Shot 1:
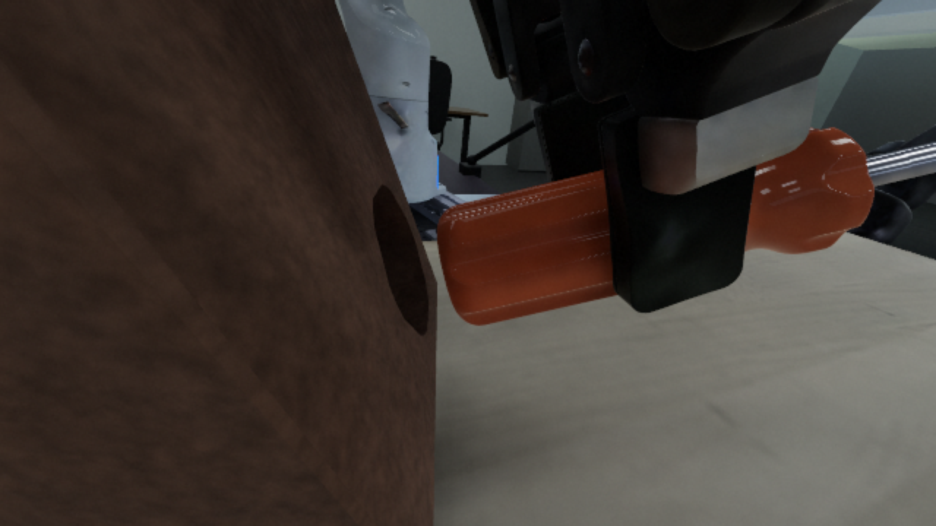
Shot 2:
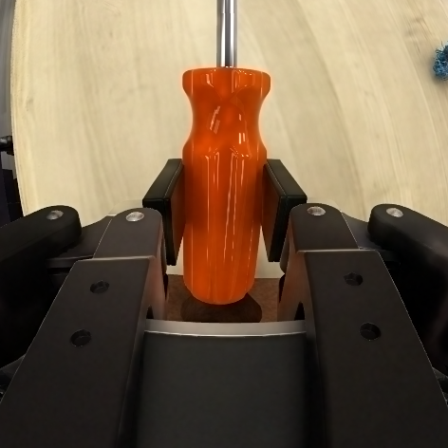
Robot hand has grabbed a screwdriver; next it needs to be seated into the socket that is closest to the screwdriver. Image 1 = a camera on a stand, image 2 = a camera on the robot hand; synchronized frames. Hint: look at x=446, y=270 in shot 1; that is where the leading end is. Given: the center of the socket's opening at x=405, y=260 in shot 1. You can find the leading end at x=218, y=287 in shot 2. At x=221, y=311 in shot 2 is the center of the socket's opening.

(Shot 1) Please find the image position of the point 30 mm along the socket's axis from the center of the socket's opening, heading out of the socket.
x=534, y=225

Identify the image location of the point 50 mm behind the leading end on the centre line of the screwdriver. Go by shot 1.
x=652, y=222

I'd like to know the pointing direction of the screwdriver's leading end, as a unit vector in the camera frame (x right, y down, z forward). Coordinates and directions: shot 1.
[-0.97, 0.23, 0.03]

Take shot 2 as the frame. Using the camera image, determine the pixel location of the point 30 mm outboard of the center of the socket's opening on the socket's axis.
x=226, y=254

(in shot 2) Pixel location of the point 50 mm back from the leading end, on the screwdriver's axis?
x=223, y=174

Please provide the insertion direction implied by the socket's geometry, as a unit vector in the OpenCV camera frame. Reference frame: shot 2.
[-0.02, 0.95, 0.30]

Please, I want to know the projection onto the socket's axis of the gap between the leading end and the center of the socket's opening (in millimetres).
8 mm

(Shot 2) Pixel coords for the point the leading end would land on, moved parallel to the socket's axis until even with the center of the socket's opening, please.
x=217, y=301

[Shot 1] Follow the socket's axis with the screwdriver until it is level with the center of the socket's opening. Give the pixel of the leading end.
x=415, y=278

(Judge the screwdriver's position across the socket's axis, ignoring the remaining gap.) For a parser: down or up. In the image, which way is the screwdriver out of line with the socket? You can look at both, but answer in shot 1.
down

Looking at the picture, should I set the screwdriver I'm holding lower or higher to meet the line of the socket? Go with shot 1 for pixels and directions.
higher

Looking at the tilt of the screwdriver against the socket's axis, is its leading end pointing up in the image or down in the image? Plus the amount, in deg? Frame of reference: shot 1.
Up, 2 degrees

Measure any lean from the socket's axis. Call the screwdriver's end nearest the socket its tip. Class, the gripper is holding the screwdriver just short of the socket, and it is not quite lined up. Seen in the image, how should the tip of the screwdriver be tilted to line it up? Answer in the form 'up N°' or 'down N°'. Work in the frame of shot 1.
down 2°

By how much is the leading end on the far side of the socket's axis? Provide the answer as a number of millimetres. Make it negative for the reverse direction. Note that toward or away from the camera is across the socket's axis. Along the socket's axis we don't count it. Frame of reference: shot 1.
5

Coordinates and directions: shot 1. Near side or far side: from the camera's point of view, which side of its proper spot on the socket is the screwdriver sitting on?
Far side

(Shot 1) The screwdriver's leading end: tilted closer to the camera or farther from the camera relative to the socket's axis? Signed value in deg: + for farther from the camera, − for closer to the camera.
-1

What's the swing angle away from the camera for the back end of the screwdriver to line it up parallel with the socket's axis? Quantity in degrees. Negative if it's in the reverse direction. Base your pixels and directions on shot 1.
-1

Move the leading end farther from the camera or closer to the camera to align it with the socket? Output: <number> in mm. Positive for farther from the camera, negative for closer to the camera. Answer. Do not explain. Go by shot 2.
-6

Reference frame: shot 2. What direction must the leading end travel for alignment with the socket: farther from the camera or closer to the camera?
Closer
